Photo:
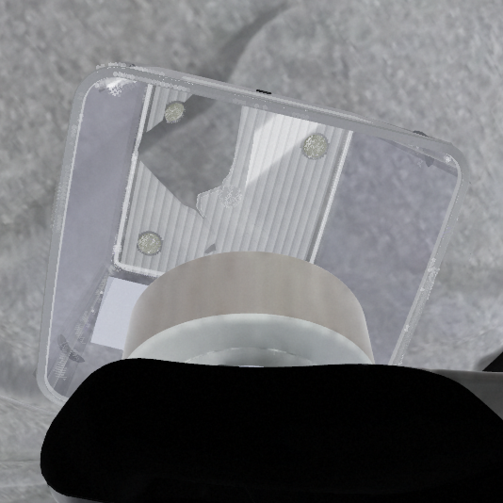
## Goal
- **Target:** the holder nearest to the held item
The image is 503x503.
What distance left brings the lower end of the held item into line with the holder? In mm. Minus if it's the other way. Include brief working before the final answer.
Leading end at (247, 340), holder at (241, 294)
Gap along the axis ≈ 20.8 mm
Pushed straight in, it lands at (241, 295)
Its miss has a component of 0.0 px right
Scale that way ≈ 3.91 px/mm
Offset = 0.0 / 3.91 = 0.0 mm
Answer: 0.0

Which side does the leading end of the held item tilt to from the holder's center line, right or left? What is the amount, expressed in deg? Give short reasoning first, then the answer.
Leading end at (247, 340)
10 mm back along its center line: (247, 374)
If it were straight, that would be at (250, 366)
The difference has a component of 3.9 px left
At about 4.73 px/mm, that's 3.9 / 4.73 = 0.8 mm
Its tail end leans asin(0.8 / 10) = 5° that way, so its leading end points right
Answer: Right, 5°

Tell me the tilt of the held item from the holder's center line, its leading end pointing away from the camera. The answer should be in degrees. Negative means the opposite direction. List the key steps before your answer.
If it were straight, the held item would be seen about 34° from end-on
It's seen about 48° from end-on
Its tail end leans 48 - 34 = 14° away from the camera, so its leading end points toward the camera
Answer: -14

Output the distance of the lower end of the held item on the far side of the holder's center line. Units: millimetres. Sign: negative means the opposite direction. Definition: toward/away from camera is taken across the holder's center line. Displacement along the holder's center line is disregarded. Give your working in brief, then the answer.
Leading end at (247, 340), holder at (241, 294)
Gap along the axis ≈ 20.8 mm
Pushed straight in, it lands at (241, 295)
Its miss has a component of 1.3 px away from the camera
Scale that way ≈ 3.35 px/mm
Offset = 1.3 / 3.35 = 0.4 mm
Answer: 0.4

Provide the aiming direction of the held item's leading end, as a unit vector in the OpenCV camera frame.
[-0.03, -0.46, 0.89]

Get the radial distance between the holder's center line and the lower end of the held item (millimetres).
0.4 mm
